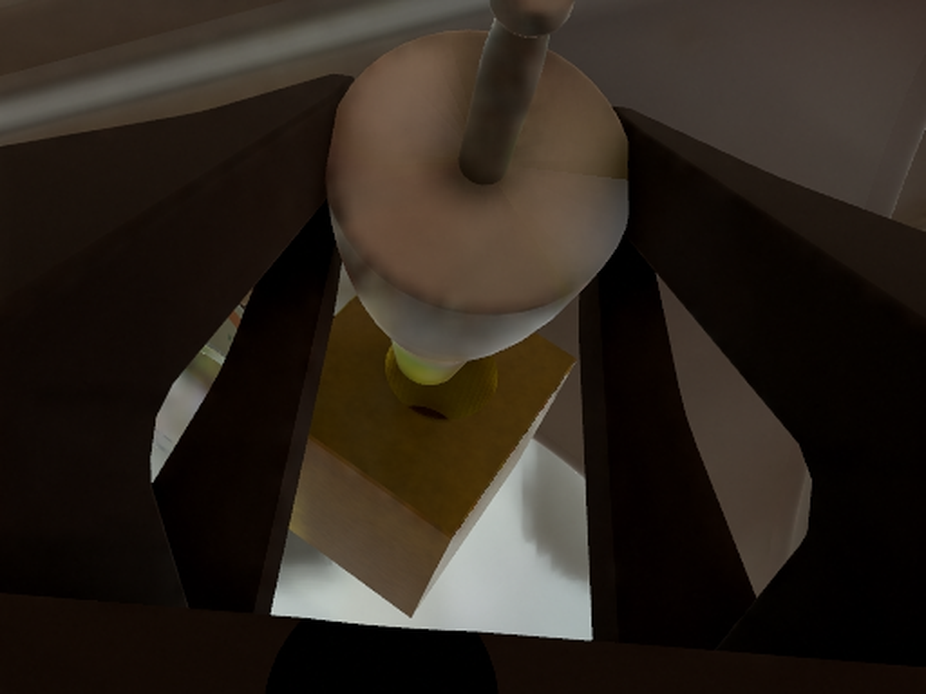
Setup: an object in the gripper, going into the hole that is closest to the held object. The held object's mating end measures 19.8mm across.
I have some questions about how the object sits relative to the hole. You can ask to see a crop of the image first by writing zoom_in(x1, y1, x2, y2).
zoom_in(130, 0, 700, 570)
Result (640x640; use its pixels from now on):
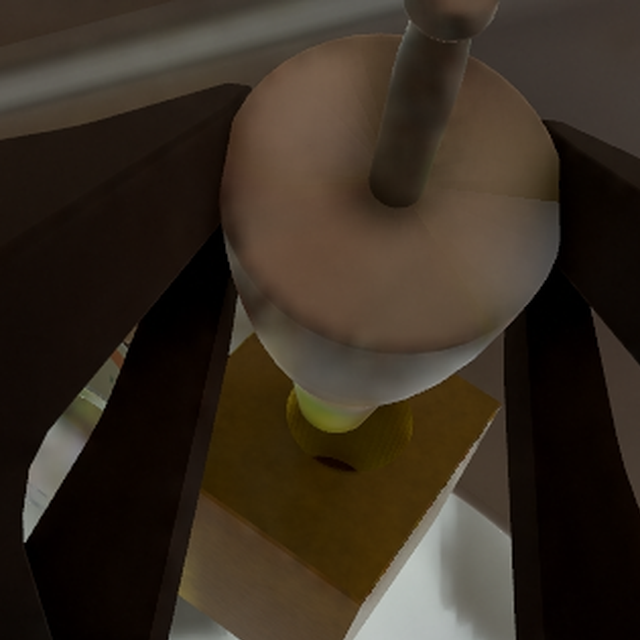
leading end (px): (335,396)
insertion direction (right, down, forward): [-0.19, 0.55, 0.82]
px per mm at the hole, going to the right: 6.2
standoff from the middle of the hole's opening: 4.5 mm
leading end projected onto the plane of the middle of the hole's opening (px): (330,412)
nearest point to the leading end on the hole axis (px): (355,400)

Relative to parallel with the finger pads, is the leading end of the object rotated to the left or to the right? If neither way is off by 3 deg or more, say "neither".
neither

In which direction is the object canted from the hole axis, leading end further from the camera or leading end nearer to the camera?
further

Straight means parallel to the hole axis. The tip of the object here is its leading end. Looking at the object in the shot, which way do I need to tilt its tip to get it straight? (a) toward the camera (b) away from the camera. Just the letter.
a

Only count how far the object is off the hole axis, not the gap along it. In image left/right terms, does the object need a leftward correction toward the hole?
No

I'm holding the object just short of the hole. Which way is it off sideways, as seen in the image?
Left.
